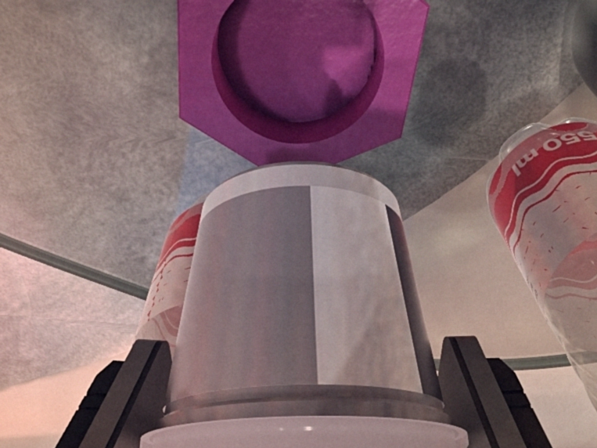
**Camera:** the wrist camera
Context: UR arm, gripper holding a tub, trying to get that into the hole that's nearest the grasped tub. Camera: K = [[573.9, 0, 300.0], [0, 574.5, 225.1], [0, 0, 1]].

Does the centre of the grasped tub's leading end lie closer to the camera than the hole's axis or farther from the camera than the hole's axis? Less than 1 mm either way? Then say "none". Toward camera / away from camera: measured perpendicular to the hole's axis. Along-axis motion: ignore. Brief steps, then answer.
Leading end at (300,211), hole at (298,65)
Gap along the axis ≈ 71.1 mm
Pushed straight in, it lands at (298,108)
Its miss has a component of 43.0 px farther from the camera
Scale that way ≈ 2.66 px/mm
Offset = 43.0 / 2.66 = 16.2 mm
Final answer: farther

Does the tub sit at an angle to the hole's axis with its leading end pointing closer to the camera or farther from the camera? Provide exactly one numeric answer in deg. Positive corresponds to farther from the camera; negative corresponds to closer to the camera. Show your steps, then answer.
If it were straight, the tub would be seen about 33° from end-on
It's seen about 62° from end-on
Its tail end leans 62 - 33 = 29° farther from the camera, so its leading end points closer to the camera
Final answer: -29
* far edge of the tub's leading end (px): (302,250)
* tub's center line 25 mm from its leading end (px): (301,300)
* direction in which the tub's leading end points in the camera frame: [-0.01, -0.89, 0.45]
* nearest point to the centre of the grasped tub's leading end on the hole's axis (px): (300,157)
